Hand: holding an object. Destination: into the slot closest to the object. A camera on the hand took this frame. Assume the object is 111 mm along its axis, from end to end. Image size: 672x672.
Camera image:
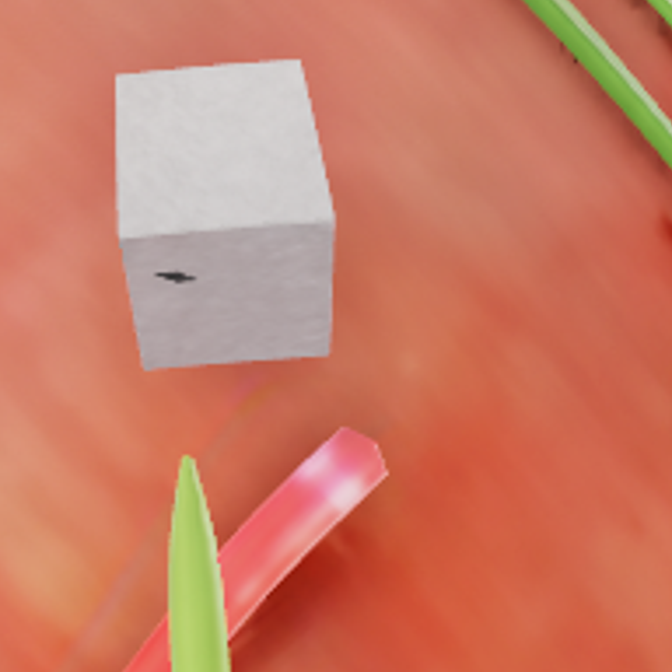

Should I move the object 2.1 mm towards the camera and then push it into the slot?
Yes. It's already straight, so go ahead.

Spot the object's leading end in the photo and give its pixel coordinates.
(187, 455)

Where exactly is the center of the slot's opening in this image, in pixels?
(177, 277)

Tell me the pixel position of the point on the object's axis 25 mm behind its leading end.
(198, 635)

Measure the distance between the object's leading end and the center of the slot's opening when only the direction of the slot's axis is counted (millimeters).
29.2 mm

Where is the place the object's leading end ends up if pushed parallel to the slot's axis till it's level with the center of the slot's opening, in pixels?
(177, 287)

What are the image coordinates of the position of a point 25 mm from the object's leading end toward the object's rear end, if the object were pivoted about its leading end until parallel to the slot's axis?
(196, 636)

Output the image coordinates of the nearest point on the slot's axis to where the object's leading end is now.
(187, 446)
